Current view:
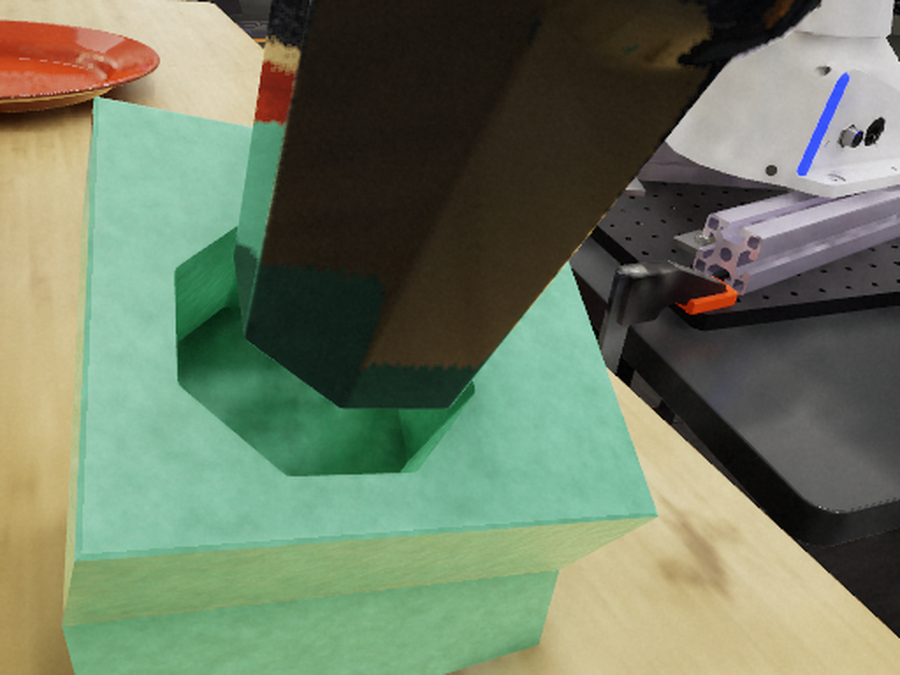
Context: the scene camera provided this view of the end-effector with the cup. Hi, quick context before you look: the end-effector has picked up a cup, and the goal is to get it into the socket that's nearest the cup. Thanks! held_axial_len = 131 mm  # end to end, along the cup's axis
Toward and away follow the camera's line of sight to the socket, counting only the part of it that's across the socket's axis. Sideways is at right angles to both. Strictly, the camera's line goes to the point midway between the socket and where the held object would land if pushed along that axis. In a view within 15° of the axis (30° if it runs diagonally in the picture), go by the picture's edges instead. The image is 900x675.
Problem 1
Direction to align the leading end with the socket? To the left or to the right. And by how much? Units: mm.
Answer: 2.9 mm left
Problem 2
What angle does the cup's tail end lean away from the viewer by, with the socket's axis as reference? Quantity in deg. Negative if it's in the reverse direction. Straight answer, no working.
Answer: 6.3
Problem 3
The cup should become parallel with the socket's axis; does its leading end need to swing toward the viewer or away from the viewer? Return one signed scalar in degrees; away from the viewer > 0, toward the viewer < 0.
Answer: 6.3
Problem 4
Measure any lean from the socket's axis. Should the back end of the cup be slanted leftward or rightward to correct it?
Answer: It should be slanted rightward.
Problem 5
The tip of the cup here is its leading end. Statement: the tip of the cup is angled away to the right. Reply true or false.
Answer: true
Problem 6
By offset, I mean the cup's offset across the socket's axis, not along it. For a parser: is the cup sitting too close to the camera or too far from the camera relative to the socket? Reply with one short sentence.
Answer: It is too far from the camera.
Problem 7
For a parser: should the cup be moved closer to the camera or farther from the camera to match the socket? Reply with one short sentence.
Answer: It should be moved closer to the camera.
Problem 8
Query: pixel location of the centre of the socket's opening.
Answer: (333, 333)
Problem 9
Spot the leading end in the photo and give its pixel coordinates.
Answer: (367, 306)
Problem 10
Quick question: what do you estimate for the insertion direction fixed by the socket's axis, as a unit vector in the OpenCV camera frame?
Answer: [-0.43, 0.52, 0.73]
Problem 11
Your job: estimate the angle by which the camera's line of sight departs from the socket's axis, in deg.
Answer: 37.8
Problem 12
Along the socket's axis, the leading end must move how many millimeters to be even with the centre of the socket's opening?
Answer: 5.9 mm
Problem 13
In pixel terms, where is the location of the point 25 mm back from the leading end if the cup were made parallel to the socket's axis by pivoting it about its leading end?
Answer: (417, 227)
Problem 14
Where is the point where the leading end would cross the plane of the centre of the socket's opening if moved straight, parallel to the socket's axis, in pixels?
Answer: (357, 322)
